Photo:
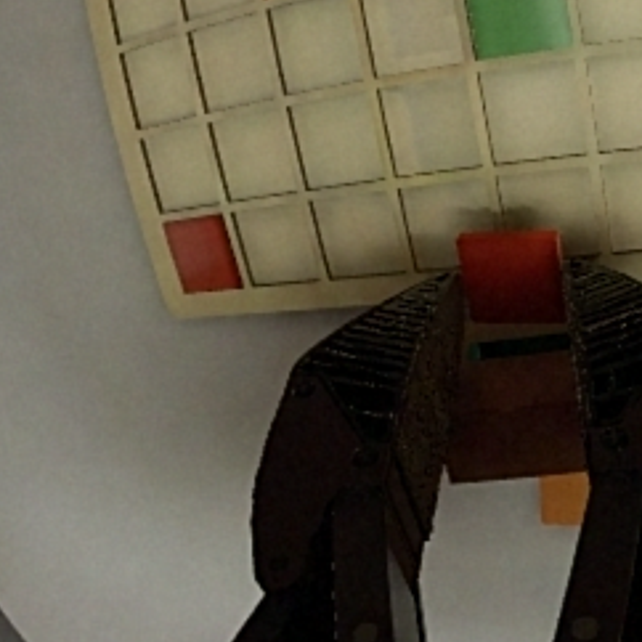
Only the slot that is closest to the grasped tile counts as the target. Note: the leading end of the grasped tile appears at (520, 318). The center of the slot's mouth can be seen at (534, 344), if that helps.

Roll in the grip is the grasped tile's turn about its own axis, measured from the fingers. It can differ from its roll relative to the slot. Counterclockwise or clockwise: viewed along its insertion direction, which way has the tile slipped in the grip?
It has slipped clockwise in the grip.

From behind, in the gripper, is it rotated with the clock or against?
with

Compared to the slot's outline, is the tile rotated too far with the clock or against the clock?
with

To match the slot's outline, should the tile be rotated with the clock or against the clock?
against

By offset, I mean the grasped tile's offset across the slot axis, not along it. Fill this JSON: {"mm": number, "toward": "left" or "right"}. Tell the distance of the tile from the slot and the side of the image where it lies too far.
{"mm": 3, "toward": "left"}

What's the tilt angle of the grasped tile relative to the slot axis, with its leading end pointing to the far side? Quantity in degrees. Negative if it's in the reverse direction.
+10

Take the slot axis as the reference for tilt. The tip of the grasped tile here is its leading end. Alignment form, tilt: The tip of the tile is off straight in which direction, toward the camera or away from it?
The tip is off straight by 10° away from the camera.
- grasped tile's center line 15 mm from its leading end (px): (512, 270)
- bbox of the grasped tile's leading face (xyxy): [472, 314, 568, 323]
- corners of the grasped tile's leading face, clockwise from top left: (475, 314), (568, 314), (566, 323), (472, 322)
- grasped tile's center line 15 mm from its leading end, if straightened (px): (511, 265)
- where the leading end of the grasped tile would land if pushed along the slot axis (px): (524, 344)
